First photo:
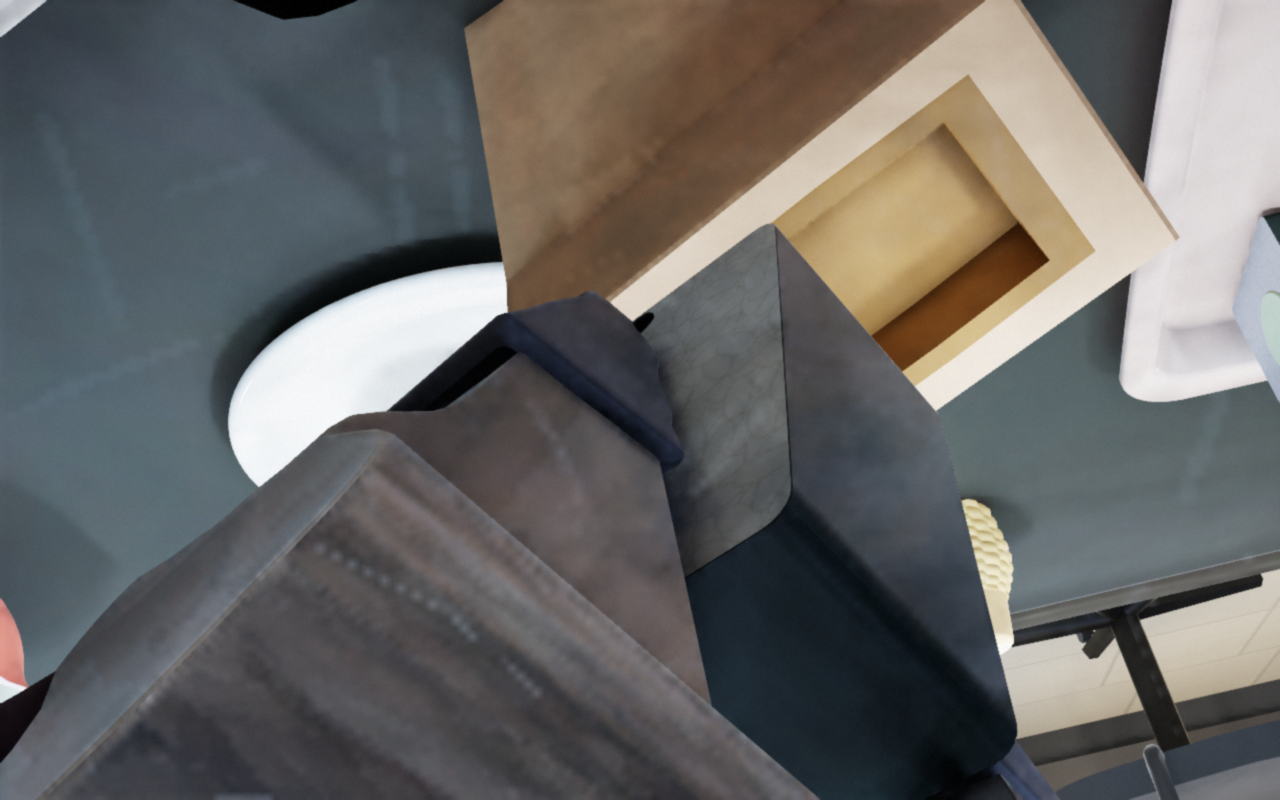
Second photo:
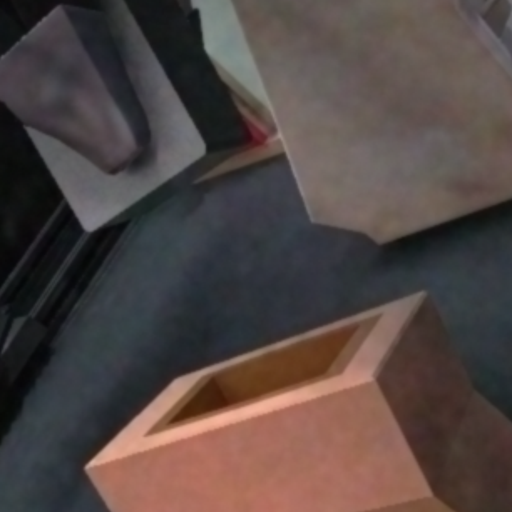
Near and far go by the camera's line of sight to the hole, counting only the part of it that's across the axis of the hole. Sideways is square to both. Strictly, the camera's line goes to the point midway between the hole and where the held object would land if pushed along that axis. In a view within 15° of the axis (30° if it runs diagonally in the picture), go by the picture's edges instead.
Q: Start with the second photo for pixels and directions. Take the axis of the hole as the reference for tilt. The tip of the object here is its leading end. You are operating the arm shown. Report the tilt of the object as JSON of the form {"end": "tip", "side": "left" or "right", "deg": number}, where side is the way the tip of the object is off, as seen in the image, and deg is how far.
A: {"end": "tip", "side": "right", "deg": 2}
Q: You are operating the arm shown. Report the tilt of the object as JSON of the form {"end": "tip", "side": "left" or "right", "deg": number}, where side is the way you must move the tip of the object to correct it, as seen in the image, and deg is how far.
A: {"end": "tip", "side": "left", "deg": 2}
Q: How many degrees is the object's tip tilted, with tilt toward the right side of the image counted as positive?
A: 2°
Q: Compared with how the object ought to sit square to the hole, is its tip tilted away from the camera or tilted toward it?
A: Toward it
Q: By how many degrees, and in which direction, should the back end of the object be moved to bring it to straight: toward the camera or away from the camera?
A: 9°, toward the camera
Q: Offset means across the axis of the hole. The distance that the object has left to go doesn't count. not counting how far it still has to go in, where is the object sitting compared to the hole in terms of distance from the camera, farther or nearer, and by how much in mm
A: farther, 27.7 mm
